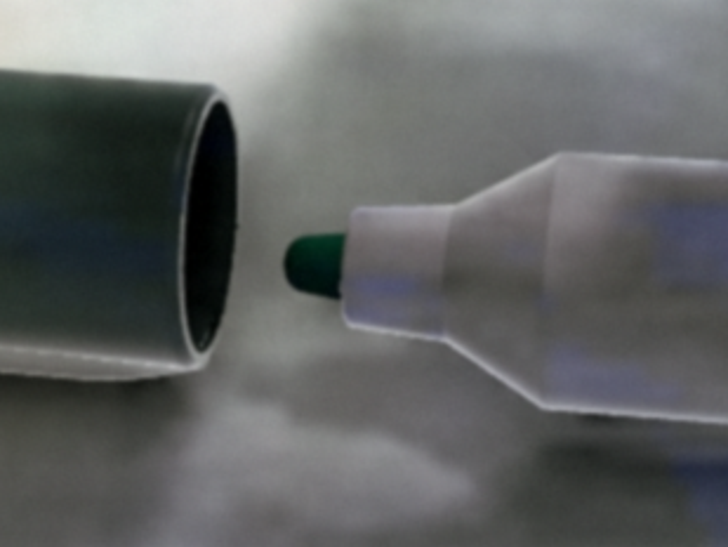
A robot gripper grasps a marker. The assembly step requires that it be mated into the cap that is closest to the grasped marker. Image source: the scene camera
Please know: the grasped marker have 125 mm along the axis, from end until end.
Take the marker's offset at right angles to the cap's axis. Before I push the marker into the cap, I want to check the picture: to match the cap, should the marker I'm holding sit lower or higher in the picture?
higher
